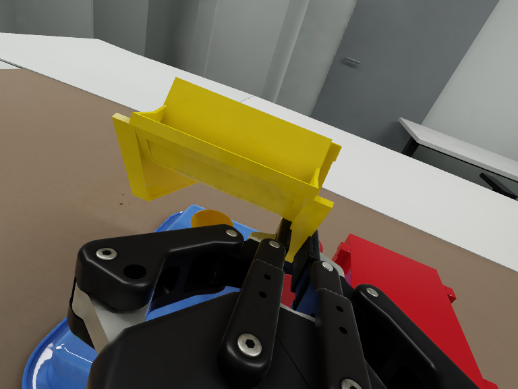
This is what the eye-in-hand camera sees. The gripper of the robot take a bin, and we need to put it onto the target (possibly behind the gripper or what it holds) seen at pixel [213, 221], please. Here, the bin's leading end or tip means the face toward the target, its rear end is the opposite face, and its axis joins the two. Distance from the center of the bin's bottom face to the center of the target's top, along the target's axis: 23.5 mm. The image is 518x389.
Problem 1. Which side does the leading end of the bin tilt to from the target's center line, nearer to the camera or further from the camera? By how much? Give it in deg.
18° nearer
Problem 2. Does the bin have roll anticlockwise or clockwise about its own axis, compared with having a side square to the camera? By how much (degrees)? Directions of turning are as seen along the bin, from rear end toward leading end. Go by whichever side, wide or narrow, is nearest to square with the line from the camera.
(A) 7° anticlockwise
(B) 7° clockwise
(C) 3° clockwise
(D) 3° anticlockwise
B
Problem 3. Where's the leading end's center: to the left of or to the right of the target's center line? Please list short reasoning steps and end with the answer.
Leading end at (234,205), target at (213,221)
Gap along the axis ≈ 23.5 mm
Pushed straight on, it lands at (228,225)
Its miss has a component of 15.3 px to the right
Scale that way ≈ 1.09 px/mm
Offset = 15.3 / 1.09 = 14.0 mm
So: right
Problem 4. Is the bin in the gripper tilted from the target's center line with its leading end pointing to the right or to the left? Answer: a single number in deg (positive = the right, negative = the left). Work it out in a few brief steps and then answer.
Leading end at (234,205)
50 mm back along its center line: (255,151)
If it were straight, that would be at (250,154)
The difference has a component of 4.3 px to the right
At about 1.23 px/mm, that's 4.3 / 1.23 = 3.5 mm
Its rear end leans asin(3.5 / 50) = 4° that way, so its leading end points to the left
So: -4
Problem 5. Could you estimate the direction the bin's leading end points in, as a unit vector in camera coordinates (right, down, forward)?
[-0.37, 0.91, 0.21]
